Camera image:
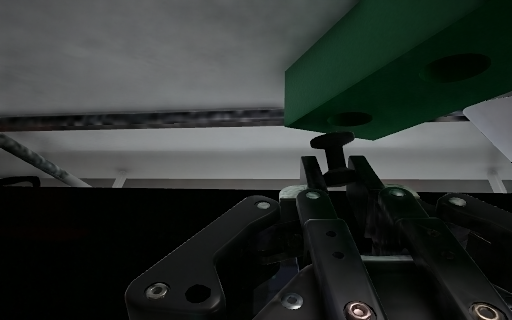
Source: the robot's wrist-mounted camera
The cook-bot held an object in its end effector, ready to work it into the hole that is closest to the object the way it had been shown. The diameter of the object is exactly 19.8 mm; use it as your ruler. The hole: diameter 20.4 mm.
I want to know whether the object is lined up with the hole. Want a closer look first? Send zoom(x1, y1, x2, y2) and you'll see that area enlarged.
zoom(270, 90, 400, 220)
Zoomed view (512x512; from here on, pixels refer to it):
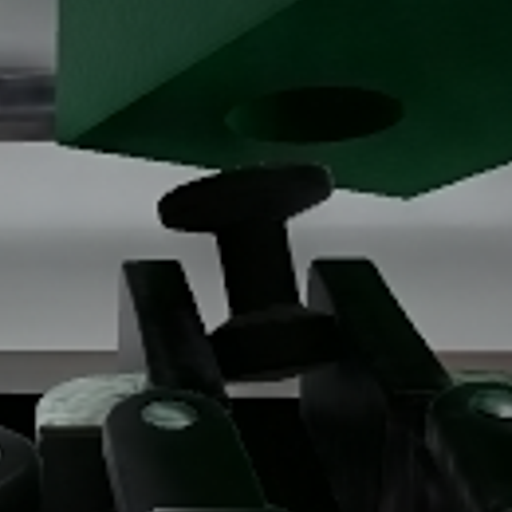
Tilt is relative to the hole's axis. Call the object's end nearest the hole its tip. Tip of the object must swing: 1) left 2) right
2
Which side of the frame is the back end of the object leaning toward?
Right
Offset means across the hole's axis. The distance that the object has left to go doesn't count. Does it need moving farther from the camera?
Yes.
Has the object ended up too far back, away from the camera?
No
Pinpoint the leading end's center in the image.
(242, 184)
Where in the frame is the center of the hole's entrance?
(314, 117)
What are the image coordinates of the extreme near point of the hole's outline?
(315, 86)
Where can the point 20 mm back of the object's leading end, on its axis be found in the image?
(274, 355)
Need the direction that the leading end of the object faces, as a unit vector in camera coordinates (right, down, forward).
[-0.14, -0.97, 0.17]
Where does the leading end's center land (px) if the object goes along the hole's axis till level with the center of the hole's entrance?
(240, 107)
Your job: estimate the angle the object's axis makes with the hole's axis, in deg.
10°
